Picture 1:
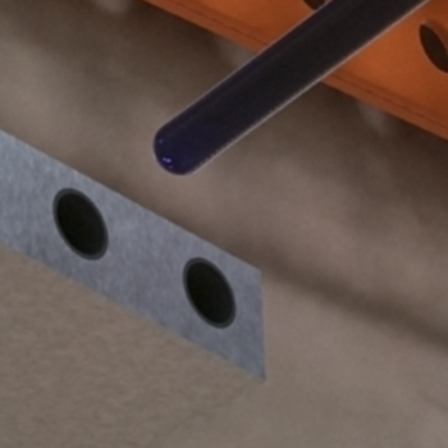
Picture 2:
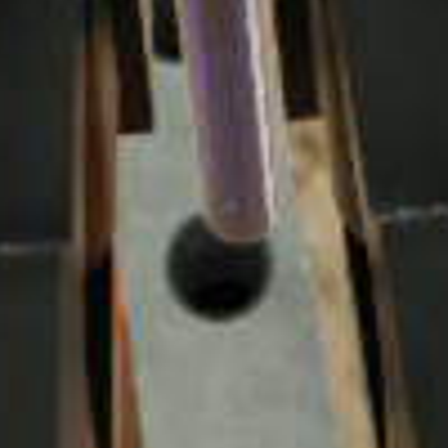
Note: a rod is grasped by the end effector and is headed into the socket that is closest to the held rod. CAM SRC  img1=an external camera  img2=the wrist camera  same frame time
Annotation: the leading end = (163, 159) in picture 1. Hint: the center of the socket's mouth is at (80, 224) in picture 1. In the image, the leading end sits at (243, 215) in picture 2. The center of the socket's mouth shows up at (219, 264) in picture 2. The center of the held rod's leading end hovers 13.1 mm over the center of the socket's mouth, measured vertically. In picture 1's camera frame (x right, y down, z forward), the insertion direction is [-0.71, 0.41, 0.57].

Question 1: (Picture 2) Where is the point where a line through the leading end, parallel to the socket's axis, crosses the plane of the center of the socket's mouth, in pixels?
(246, 259)
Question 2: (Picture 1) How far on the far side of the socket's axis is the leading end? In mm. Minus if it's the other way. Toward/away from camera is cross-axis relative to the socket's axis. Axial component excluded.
1.5
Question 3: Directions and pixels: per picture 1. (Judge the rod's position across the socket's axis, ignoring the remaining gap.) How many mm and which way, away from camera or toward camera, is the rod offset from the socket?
1.5 mm away from the camera.
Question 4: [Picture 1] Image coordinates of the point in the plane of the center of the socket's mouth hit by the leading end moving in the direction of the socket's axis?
(80, 207)
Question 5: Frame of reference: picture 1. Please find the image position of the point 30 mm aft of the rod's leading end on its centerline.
(336, 31)
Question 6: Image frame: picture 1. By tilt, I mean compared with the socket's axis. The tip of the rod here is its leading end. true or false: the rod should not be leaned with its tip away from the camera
true
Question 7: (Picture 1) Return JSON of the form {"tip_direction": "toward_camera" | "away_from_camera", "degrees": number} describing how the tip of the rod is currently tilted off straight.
{"tip_direction": "away_from_camera", "degrees": 6}
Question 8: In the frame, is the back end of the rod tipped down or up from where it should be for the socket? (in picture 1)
up
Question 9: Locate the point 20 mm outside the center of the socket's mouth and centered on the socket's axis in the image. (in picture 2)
(212, 196)
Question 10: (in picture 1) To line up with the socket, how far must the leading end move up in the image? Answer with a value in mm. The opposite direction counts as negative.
-1.7
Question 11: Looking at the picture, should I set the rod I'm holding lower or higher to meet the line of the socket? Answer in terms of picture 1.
lower
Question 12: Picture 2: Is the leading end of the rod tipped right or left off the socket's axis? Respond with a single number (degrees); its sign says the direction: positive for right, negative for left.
1
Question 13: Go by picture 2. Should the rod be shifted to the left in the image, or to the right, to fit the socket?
It should be shifted to the left.
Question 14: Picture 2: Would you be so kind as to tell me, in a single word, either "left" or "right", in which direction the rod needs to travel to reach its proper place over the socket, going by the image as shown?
left
